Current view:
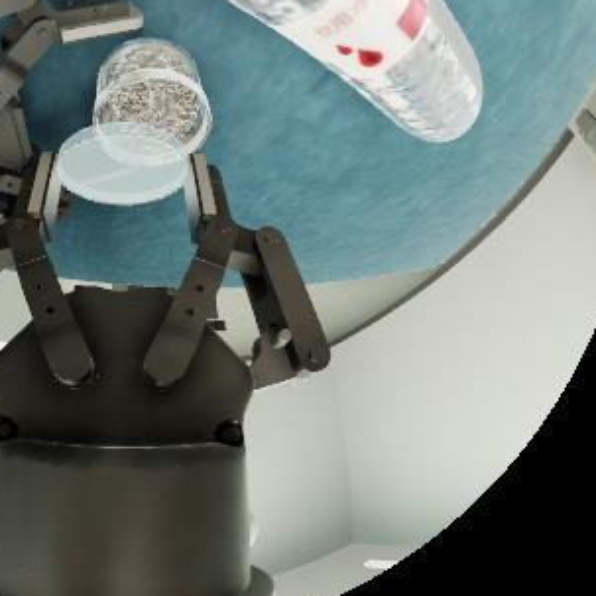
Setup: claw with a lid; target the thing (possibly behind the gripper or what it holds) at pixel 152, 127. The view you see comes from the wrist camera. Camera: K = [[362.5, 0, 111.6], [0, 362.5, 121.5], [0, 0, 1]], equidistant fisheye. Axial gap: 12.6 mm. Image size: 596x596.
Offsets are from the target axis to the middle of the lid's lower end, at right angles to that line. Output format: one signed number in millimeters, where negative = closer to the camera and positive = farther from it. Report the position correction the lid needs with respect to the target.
-10.2
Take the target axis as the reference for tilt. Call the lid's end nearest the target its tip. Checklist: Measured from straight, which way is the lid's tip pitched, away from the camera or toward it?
The tip is pitched 10° toward the camera.
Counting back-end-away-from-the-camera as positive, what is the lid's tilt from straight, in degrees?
10 degrees
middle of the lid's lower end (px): (122, 163)
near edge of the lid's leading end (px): (118, 121)
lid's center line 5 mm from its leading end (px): (122, 171)
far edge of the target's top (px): (152, 168)
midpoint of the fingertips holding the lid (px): (122, 169)
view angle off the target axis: 42°
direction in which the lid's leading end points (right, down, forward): [0.03, -0.77, 0.64]
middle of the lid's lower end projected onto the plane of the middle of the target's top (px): (122, 144)
